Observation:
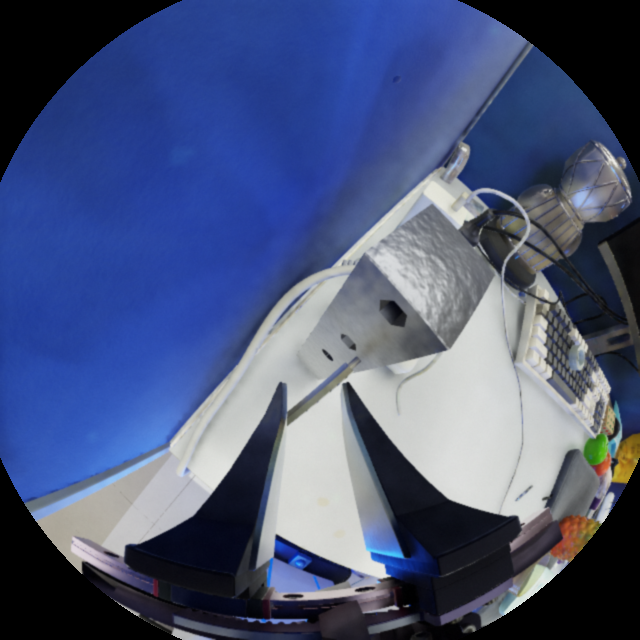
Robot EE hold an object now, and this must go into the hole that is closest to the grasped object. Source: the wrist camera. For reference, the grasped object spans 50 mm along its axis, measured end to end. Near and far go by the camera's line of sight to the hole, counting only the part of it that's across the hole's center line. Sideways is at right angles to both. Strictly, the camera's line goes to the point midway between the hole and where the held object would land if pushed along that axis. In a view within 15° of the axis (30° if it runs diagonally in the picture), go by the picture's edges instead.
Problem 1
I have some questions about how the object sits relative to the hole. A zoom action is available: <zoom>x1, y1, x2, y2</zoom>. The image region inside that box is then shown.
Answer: <zoom>300, 310, 400, 410</zoom>
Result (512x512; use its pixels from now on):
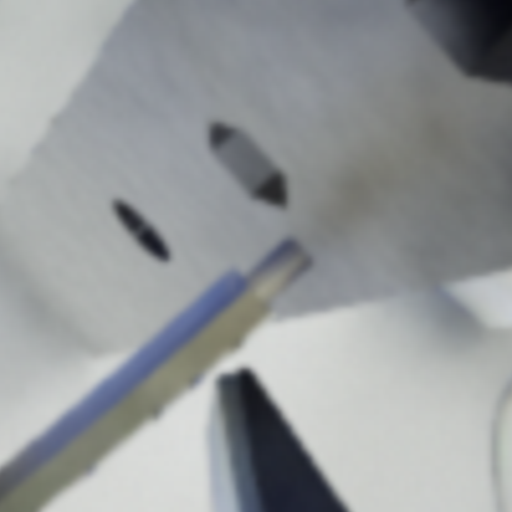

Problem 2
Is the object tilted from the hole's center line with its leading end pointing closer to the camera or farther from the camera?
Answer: Closer

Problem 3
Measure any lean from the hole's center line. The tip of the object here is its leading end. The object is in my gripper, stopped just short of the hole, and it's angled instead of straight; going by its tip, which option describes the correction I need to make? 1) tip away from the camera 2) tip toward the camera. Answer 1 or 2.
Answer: 1
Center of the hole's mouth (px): (247,164)
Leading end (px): (302,248)
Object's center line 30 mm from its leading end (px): (20,492)
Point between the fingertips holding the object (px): (54,391)
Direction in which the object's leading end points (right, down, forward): [0.74, -0.67, 0.01]
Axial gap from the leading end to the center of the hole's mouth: 1.1 mm
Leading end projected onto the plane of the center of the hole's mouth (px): (311,239)
